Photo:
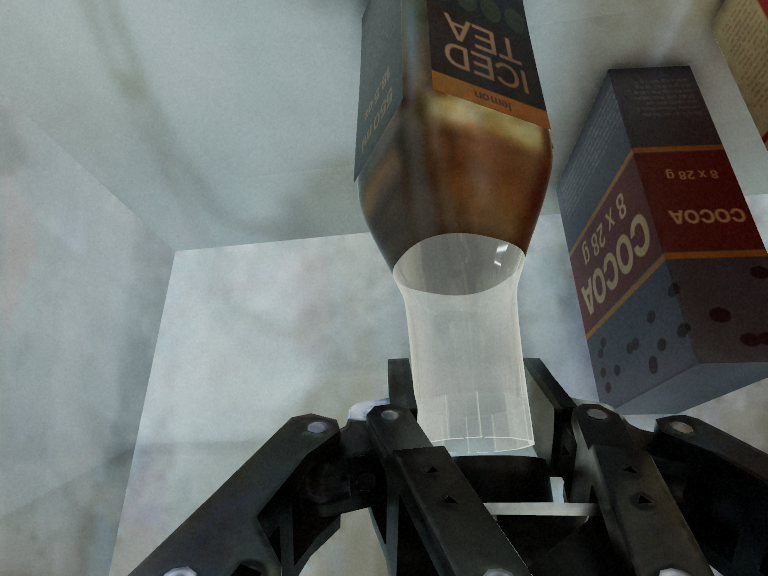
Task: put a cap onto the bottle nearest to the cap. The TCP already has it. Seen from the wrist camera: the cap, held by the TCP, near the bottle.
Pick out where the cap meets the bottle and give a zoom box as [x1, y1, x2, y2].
[380, 320, 600, 540]
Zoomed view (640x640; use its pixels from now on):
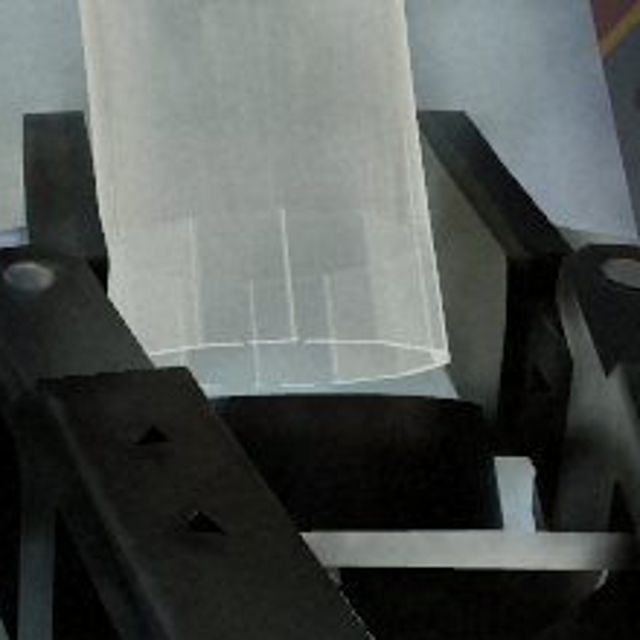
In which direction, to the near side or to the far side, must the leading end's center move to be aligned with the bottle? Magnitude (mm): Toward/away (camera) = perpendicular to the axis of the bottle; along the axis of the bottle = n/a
Hard to tell from this view: probably between 4 mm to the near side and 6 mm to the far side. I'd look again from closer, or from another side.
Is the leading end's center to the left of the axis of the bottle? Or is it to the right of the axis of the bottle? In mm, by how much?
0 mm
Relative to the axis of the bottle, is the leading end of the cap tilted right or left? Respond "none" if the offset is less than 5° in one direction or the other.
none
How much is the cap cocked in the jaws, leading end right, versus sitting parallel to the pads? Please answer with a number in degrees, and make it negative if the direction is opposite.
0
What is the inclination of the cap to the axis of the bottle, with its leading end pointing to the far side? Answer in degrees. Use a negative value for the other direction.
0
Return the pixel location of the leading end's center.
(279, 415)
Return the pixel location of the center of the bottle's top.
(274, 367)
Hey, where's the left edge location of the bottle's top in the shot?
(104, 373)
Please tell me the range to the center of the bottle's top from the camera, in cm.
15.5 cm
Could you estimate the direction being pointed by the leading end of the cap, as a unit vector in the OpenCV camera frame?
[-0.01, -0.91, 0.43]
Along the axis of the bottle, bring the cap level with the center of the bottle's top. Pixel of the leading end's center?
(275, 369)
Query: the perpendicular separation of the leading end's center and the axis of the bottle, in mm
2 mm
